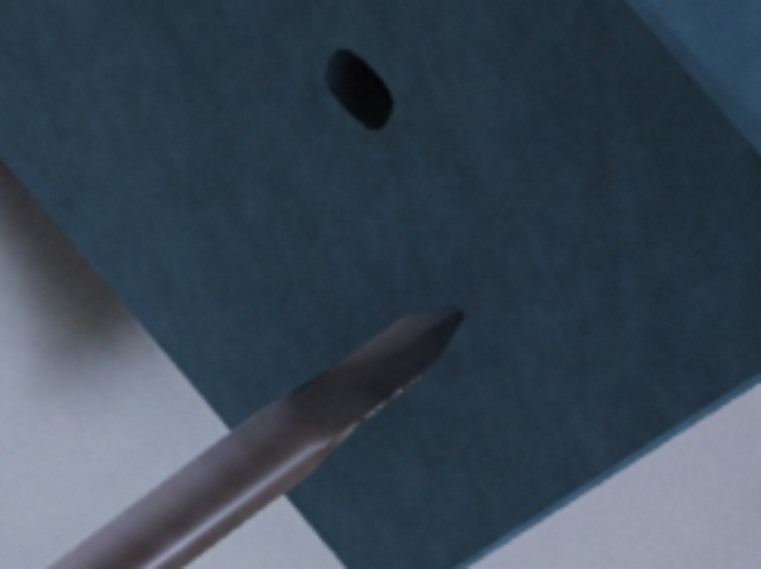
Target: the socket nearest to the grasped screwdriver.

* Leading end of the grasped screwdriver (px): (459, 312)
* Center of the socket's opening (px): (358, 89)
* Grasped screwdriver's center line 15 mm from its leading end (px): (274, 449)
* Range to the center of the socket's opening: 18.3 cm
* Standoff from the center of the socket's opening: 5.2 mm
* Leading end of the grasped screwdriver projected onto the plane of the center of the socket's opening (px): (520, 264)
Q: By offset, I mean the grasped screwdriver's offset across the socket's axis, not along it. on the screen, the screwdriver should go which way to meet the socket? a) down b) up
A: b
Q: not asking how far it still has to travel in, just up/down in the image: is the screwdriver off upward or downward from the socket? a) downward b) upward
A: a
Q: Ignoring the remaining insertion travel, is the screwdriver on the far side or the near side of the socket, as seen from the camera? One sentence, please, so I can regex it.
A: It is on the near side.
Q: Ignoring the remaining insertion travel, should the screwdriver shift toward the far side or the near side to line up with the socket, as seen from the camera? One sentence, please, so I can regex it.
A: It should shift toward the far side.
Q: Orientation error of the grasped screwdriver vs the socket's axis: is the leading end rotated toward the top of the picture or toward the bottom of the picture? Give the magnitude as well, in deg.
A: 1 deg down
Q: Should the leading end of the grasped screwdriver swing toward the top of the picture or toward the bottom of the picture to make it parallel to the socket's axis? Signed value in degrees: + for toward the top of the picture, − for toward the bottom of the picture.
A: 1
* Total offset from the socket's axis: 15.0 mm
